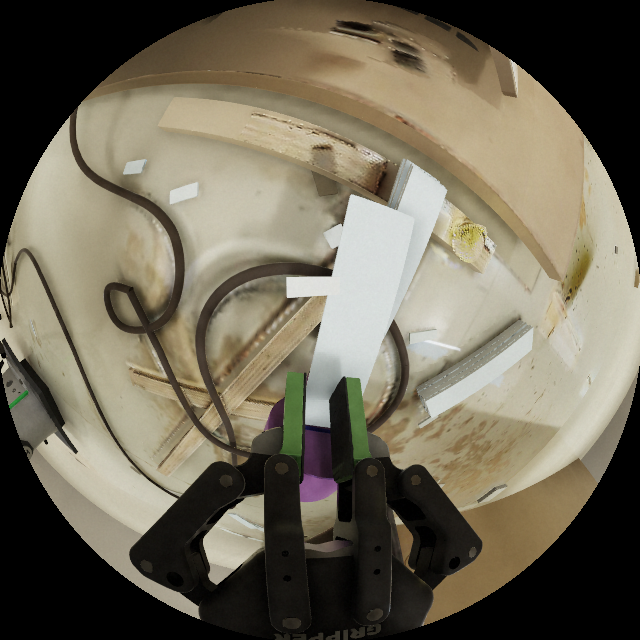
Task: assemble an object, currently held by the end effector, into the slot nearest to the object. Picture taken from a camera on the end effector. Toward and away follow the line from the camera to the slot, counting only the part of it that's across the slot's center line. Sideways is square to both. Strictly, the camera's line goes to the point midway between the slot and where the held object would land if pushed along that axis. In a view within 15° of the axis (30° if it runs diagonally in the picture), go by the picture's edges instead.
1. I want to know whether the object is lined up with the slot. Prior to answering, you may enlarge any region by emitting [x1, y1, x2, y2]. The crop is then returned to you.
[220, 240, 510, 530]
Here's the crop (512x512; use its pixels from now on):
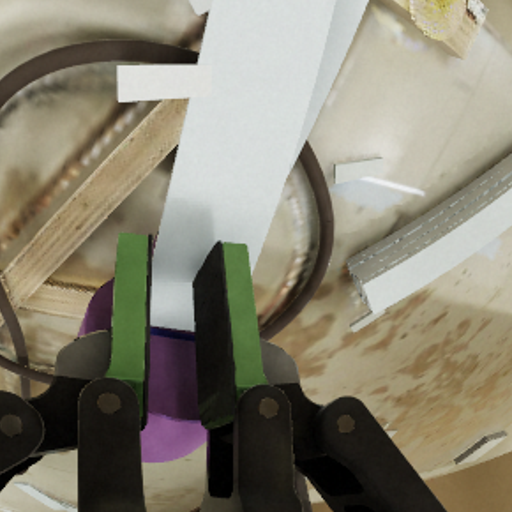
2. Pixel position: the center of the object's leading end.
[183, 329]
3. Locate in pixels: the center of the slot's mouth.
[180, 336]
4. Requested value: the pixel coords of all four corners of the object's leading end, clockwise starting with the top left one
[137, 321], [226, 331], [227, 335], [137, 325]
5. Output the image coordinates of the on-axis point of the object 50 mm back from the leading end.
[222, 195]
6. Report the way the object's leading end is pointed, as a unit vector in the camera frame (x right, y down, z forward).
[-0.21, 0.95, 0.22]
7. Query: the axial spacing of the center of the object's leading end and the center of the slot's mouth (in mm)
1.8 mm
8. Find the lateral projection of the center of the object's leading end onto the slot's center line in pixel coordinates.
[182, 333]
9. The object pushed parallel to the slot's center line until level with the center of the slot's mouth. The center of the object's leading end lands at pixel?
[181, 332]
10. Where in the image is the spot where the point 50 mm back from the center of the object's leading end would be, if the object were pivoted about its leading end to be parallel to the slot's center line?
[250, 216]
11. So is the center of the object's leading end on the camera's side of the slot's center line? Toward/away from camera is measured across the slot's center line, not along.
No
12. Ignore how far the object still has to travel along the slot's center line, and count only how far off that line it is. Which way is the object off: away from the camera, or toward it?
away
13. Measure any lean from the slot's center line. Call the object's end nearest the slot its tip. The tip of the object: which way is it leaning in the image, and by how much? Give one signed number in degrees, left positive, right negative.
-12°
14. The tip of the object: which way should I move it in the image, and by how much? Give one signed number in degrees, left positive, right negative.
12°
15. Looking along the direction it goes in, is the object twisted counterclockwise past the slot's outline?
No.
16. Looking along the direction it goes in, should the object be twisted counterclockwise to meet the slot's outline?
Yes.
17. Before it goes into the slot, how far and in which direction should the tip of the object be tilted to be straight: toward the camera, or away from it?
6° away from the camera
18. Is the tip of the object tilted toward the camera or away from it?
toward
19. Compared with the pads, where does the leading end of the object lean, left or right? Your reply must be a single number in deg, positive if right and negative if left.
-2
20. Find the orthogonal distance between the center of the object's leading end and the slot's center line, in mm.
1.8 mm
